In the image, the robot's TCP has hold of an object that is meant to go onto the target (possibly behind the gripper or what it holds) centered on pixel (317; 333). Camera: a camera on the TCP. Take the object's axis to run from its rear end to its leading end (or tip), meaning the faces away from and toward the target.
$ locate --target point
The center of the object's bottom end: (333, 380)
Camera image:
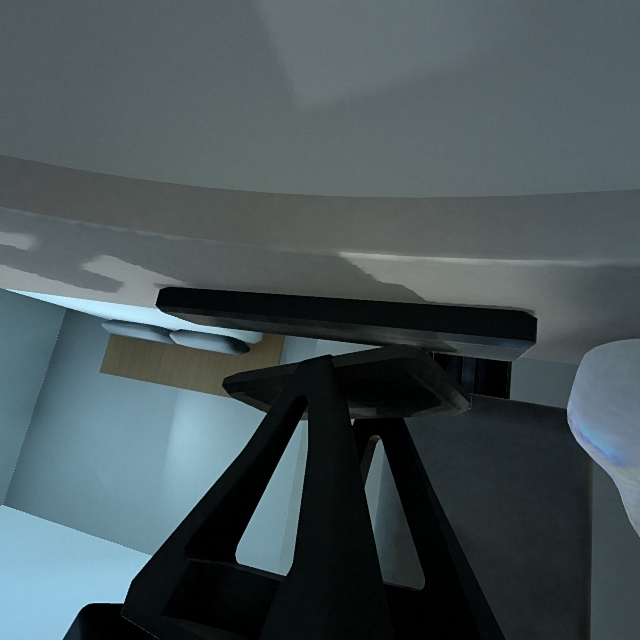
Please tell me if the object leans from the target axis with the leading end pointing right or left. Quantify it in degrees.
right, 1°

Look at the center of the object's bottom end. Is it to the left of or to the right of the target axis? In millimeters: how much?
right, 9.1 mm

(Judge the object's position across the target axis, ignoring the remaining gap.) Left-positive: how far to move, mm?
9.1 mm

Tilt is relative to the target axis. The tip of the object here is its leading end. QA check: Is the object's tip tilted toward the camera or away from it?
The tip is tilted 19° away from the camera.

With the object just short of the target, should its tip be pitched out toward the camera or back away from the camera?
Out toward the camera

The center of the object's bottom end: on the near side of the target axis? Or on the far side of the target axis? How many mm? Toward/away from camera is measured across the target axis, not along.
Hard to tell from this view: probably between 2.0 mm to the near side and 9.0 mm to the far side. I'd look again from closer, or from another side.

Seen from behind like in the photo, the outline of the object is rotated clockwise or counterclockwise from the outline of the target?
counterclockwise
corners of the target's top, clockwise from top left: (152, 309), (535, 349), (517, 363), (198, 325)
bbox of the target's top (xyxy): [152, 309, 535, 363]
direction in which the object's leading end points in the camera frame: [0.19, -0.85, 0.50]
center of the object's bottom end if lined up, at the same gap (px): (309, 376)
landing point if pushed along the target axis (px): (340, 339)
